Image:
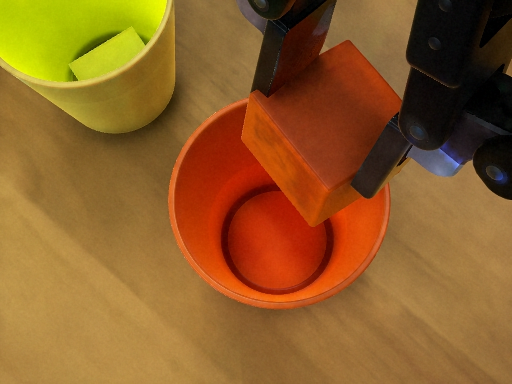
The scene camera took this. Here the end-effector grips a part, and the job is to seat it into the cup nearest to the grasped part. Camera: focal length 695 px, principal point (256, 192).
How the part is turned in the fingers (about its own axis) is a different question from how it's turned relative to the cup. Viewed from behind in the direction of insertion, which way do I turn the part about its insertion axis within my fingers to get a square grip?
Anticlockwise
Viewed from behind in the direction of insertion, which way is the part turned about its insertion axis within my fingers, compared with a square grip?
Clockwise
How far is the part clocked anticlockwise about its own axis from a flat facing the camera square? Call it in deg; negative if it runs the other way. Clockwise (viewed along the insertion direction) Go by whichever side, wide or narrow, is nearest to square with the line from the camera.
-31
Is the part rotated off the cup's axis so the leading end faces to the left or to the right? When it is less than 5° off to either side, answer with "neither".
Left
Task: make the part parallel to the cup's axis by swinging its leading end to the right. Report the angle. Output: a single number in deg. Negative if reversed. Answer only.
+7
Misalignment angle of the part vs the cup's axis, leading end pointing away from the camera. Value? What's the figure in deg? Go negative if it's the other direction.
-11
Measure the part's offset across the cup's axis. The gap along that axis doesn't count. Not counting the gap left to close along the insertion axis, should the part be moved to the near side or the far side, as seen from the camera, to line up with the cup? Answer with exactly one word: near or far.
near
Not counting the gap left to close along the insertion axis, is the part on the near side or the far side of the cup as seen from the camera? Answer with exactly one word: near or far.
far
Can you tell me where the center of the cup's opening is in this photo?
(279, 196)
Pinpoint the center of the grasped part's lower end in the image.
(320, 155)
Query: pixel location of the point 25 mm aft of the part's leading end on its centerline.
(338, 115)
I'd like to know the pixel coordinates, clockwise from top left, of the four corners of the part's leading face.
(239, 139), (328, 86), (400, 172), (311, 231)
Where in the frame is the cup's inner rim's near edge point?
(264, 300)
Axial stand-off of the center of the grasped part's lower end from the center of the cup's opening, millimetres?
Unclear when looking along the axis: probably 13 to 38 mm. A look from the side would help.
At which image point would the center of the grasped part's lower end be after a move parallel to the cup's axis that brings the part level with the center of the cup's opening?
(315, 176)
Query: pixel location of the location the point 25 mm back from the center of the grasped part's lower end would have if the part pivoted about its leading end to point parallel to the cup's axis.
(326, 128)
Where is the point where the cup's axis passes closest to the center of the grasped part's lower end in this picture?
(279, 177)
